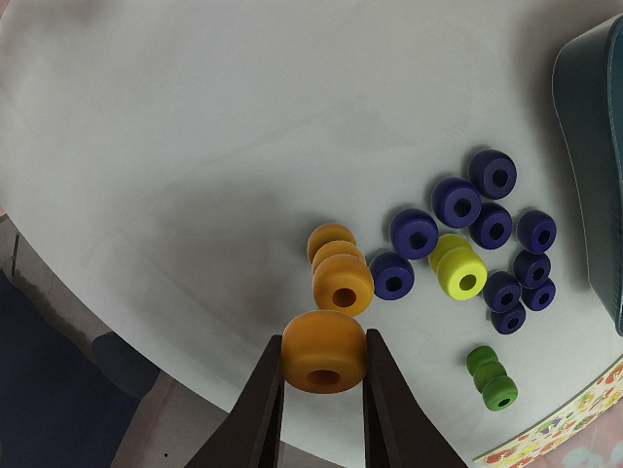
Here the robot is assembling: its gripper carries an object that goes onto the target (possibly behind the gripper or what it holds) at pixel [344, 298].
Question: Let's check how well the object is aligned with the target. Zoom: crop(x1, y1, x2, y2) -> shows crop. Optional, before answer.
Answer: crop(180, 160, 420, 400)
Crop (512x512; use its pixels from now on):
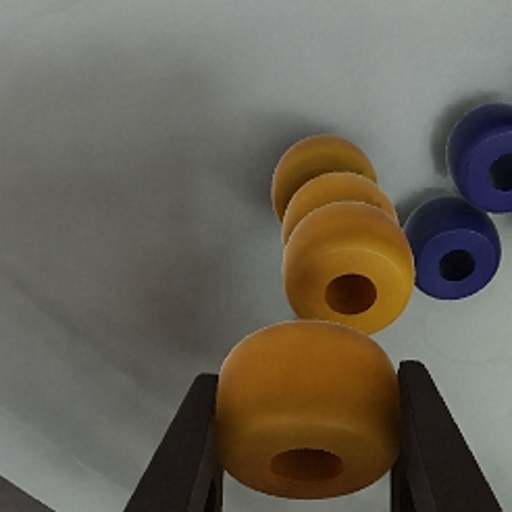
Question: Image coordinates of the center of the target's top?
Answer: (350, 295)
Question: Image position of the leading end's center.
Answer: (308, 366)
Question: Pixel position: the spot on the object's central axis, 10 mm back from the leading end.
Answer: (307, 418)
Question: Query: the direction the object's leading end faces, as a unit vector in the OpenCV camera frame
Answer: [0.04, -0.56, 0.83]
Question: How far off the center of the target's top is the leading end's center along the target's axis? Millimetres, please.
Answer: 30 mm
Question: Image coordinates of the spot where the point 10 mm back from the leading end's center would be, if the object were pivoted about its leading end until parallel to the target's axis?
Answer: (307, 411)
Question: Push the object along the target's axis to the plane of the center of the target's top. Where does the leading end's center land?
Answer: (308, 263)
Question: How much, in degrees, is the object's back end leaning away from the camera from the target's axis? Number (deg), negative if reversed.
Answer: +10
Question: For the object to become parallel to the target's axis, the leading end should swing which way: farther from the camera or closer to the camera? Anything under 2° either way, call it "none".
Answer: Farther
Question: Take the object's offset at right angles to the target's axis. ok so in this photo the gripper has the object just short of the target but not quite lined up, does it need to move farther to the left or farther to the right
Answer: farther to the right
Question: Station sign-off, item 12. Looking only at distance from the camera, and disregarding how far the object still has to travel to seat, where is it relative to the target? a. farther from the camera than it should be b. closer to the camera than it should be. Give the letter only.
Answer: b
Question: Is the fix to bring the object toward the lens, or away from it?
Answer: Away from the lens, 9 mm.
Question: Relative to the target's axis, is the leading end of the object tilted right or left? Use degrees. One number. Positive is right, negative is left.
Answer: +1
